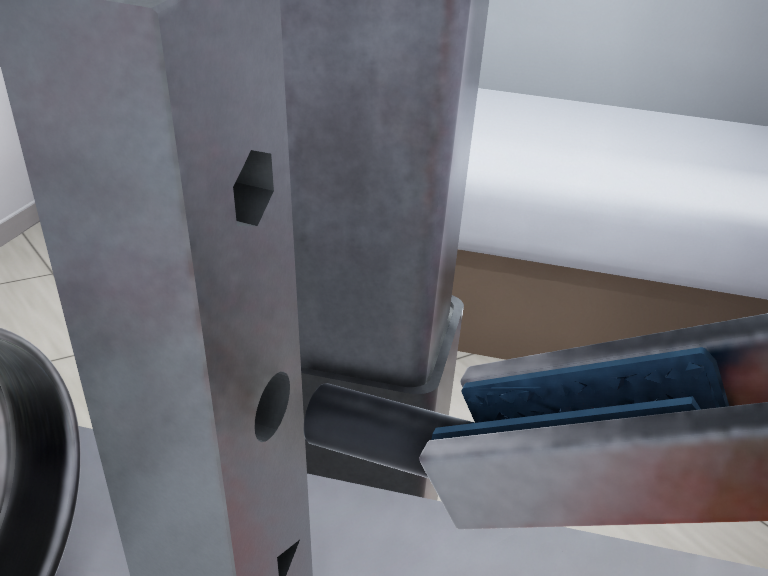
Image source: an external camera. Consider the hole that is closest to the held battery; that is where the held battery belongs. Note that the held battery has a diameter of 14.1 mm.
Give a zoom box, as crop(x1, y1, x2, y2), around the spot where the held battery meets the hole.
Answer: crop(170, 260, 450, 540)
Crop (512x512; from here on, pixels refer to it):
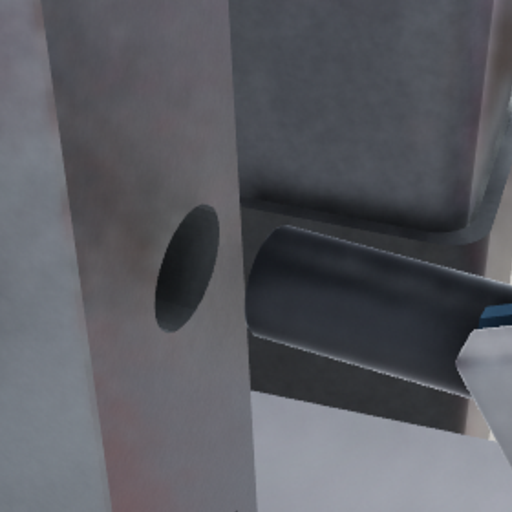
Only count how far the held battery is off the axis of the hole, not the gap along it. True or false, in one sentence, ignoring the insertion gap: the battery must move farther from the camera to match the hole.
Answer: False, it must not move farther from the camera.
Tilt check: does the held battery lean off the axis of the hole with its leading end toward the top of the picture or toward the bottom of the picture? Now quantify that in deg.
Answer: 2 deg down
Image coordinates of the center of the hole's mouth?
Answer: [188, 268]
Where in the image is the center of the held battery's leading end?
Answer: [258, 276]
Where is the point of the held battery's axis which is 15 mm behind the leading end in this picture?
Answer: [368, 307]
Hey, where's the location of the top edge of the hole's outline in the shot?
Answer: [209, 204]
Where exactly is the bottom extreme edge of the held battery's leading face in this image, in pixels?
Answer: [242, 329]
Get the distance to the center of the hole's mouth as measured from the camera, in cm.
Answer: 20.3 cm
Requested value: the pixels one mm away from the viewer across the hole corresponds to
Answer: 3.1
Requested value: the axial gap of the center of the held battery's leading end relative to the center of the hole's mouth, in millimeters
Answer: 7.4
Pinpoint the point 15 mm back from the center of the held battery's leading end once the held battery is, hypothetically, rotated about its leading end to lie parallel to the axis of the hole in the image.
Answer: [368, 311]
